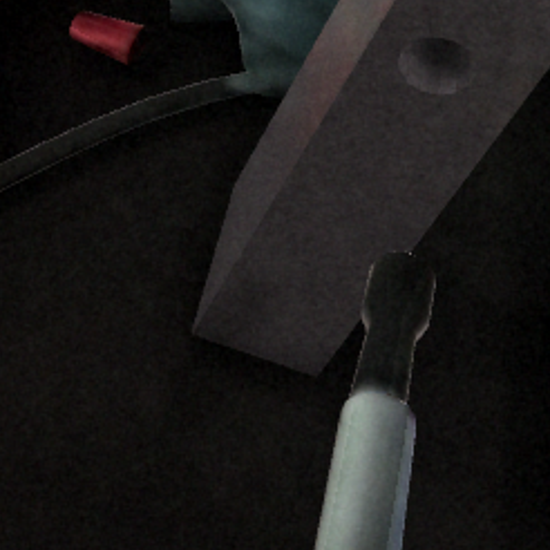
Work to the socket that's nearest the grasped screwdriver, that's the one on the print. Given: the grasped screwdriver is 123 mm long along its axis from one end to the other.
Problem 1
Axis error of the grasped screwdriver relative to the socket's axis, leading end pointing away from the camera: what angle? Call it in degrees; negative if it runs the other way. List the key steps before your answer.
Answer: If it were straight, the grasped screwdriver would be seen about 54° from end-on
It's seen about 49° from end-on
Its back end leans 54 - 49 = 5° closer to the camera, so its leading end points farther from the camera
So: 5
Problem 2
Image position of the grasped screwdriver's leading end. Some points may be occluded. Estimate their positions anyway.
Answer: x=403, y=271
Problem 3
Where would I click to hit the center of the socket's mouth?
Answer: x=437, y=66
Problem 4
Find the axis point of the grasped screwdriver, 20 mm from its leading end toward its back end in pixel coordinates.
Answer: x=369, y=487
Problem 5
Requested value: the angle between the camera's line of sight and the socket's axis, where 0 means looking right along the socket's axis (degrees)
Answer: 44°
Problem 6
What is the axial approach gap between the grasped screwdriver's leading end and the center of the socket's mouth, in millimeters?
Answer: 26.4 mm
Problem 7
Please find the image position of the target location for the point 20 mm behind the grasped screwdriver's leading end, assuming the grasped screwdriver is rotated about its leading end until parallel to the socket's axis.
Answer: x=376, y=502
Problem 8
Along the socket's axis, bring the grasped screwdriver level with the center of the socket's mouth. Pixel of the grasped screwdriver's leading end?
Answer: x=427, y=65
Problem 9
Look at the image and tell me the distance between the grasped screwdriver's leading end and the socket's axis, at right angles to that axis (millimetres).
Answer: 1.1 mm
